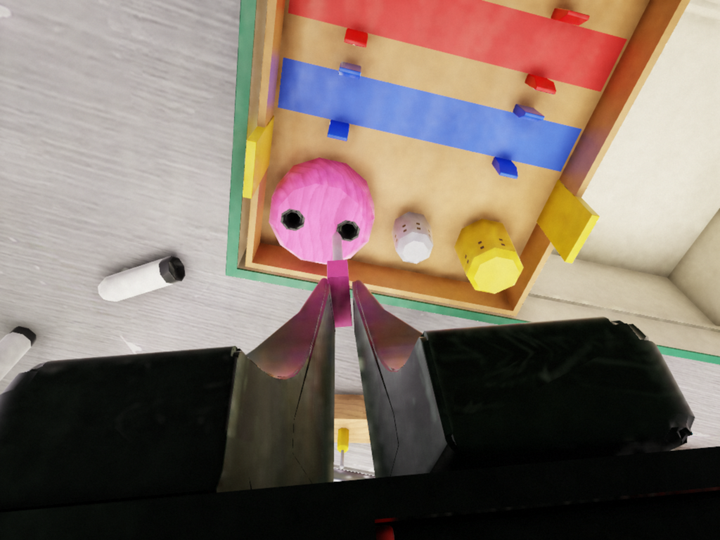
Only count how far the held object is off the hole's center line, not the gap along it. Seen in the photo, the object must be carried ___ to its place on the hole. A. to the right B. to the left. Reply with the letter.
A
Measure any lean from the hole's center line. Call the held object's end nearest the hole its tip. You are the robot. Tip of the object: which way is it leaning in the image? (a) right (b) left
b
